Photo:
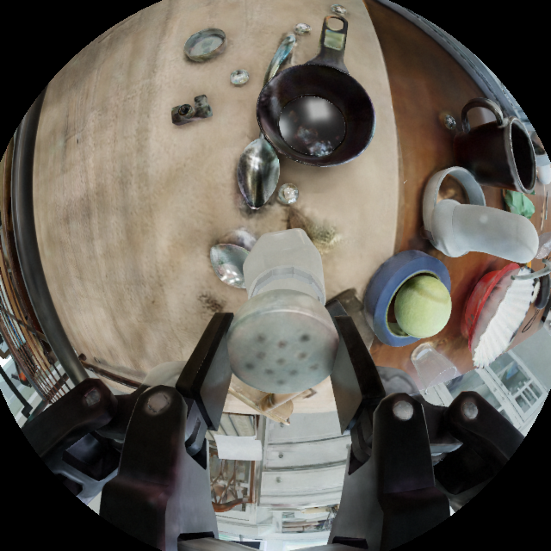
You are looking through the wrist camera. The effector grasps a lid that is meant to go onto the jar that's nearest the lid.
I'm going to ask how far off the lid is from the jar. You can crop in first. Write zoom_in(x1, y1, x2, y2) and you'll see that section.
zoom_in(190, 240, 340, 390)
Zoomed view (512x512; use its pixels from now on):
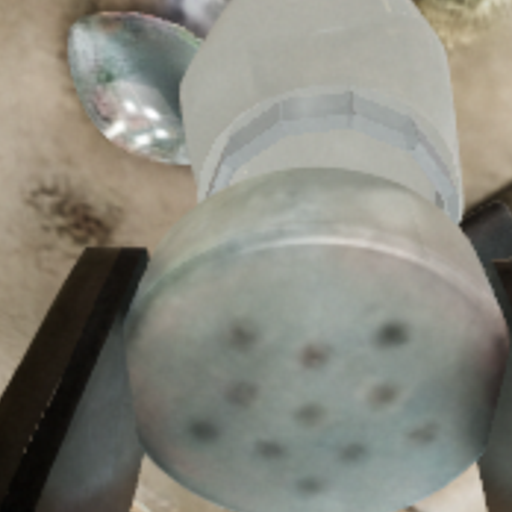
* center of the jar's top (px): (330, 237)
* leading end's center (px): (313, 320)
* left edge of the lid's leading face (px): (142, 318)
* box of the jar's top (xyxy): [200, 114, 459, 338]
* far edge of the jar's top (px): (331, 340)
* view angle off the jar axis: 31°
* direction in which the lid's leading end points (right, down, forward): [0.03, -0.31, 0.95]
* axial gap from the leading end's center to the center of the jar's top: 15 mm
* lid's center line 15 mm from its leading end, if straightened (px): (312, 409)
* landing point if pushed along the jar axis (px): (313, 255)

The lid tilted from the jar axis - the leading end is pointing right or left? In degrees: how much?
0°

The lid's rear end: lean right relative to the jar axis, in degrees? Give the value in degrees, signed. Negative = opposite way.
0

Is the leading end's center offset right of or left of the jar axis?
left

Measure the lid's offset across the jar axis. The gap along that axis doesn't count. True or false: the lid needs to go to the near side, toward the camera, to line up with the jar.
True

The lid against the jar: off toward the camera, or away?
away

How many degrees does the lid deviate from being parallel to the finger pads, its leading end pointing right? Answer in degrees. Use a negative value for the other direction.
-1

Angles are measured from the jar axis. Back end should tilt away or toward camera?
away

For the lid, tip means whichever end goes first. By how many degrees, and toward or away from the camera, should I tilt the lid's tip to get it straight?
3 degrees, toward the camera.
